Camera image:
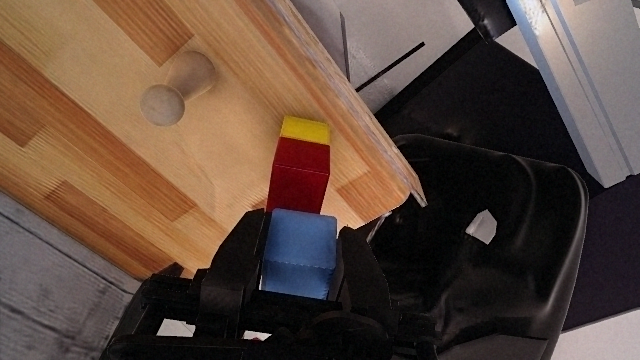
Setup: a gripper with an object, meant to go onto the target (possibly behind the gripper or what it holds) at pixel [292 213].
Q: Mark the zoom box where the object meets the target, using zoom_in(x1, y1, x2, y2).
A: zoom_in(220, 100, 460, 340)
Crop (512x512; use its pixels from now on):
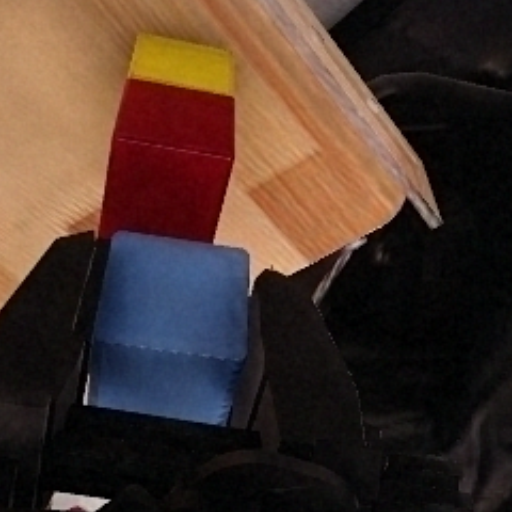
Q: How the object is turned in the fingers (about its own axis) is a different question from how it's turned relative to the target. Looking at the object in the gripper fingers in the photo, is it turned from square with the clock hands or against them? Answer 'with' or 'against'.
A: against
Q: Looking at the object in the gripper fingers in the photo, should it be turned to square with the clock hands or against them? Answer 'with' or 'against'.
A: with
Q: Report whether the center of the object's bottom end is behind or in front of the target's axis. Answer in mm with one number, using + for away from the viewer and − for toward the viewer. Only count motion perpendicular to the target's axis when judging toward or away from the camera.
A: -7.6
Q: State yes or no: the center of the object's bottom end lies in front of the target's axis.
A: Yes
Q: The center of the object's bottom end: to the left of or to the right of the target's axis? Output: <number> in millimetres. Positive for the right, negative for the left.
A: 5.7
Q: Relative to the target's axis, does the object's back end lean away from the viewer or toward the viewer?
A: Away
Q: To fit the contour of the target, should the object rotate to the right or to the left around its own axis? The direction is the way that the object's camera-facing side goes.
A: Right
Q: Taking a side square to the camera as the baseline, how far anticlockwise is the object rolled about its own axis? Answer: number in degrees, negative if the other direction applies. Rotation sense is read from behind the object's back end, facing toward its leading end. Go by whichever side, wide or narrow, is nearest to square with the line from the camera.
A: -2.5
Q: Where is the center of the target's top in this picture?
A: [155, 242]
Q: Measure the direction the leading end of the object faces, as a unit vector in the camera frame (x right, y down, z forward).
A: [0.05, -0.67, 0.74]
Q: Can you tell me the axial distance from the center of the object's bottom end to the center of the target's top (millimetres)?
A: 22.0
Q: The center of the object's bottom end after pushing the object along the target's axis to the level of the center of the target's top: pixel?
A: [180, 221]
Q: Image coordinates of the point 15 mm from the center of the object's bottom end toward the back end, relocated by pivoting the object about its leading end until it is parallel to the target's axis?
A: [170, 329]
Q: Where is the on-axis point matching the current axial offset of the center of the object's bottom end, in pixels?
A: [147, 302]
